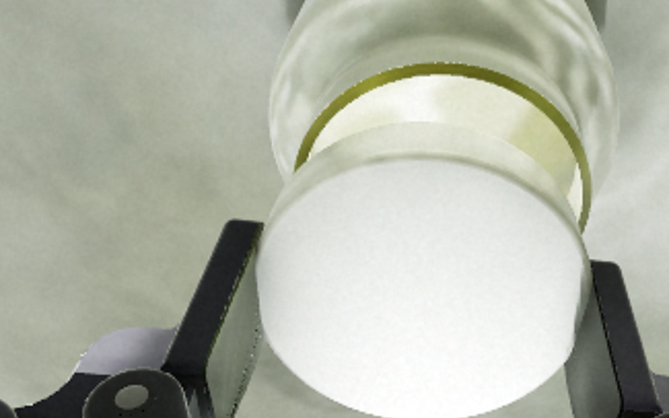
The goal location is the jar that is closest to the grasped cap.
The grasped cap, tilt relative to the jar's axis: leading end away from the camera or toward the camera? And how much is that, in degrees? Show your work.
Leading end at [424, 270]
10 mm back along its center line: [423, 301]
If it were straight, that would be at [422, 304]
The difference has a component of 3.0 px toward the camera
At about 3.8 px/mm, that's 3.0 / 3.8 = 0.8 mm
Its rear end leans asin(0.8 / 10) = 5° that way, so its leading end points away from the camera
Final answer: away, 5°
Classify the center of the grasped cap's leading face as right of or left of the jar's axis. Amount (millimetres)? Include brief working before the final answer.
Leading end at [424, 270], jar at [442, 211]
Gap along the axis ≈ 5.6 mm
Pushed straight on, it lands at [425, 253]
Its miss has a component of 14.6 px left
Scale that way ≈ 4.88 px/mm
Offset = 14.6 / 4.88 = 3.0 mm
Final answer: left, 3.0 mm
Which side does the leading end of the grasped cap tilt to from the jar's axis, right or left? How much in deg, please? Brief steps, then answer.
Leading end at [424, 270]
10 mm back along its center line: [423, 301]
If it were straight, that would be at [422, 304]
The difference has a component of 0.6 px right
At about 5.22 px/mm, that's 0.6 / 5.22 = 0.1 mm
Its rear end leans asin(0.1 / 10) = 1° that way, so its leading end points left
Final answer: left, 1°
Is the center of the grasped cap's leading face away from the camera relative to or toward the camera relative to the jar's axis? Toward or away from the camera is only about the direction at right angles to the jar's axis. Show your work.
Leading end at [424, 270], jar at [442, 211]
Gap along the axis ≈ 5.6 mm
Pushed straight on, it lands at [425, 253]
Its miss has a component of 42.7 px away from the camera
Scale that way ≈ 3.92 px/mm
Offset = 42.7 / 3.92 = 10.9 mm
Final answer: away
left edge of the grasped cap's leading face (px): [266, 264]
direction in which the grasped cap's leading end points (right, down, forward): [-0.01, -0.61, 0.79]
